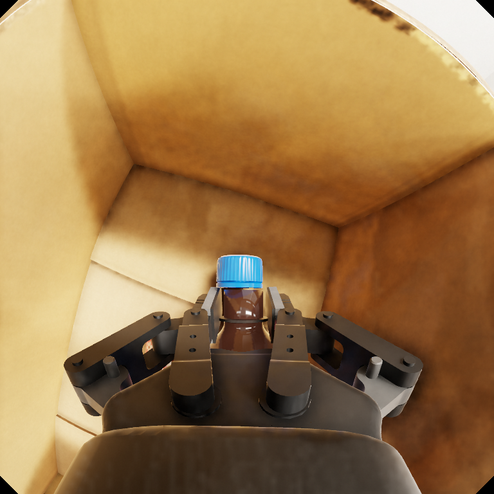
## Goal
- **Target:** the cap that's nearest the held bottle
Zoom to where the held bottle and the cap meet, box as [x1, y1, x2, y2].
[180, 270, 280, 370]
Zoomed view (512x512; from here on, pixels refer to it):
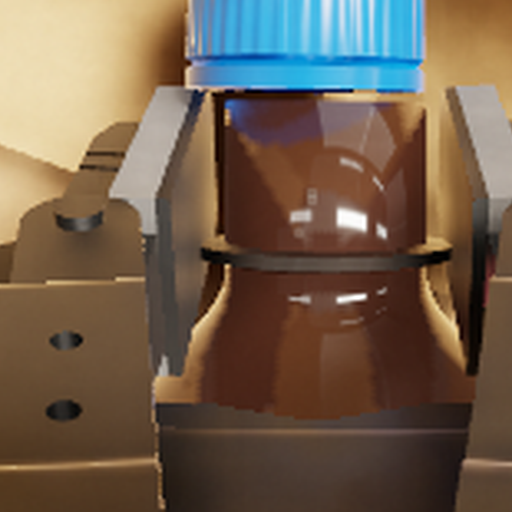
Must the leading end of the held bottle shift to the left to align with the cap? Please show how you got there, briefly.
Leading end at (326, 102), cap at (304, 91)
Gap along the axis ≈ 1.3 mm
Pushed straight in, it lands at (326, 91)
Its miss has a component of 21.6 px to the right
Scale that way ≈ 7.96 px/mm
Offset = 21.6 / 7.96 = 2.7 mm
Answer: Yes
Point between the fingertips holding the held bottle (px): (326, 174)
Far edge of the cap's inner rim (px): (305, 93)
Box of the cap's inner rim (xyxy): [203, 87, 408, 93]
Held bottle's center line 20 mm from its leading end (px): (325, 259)
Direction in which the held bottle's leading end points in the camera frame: [0.00, -0.98, 0.20]
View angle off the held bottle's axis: 89°
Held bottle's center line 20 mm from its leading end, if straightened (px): (324, 259)
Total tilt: 0°
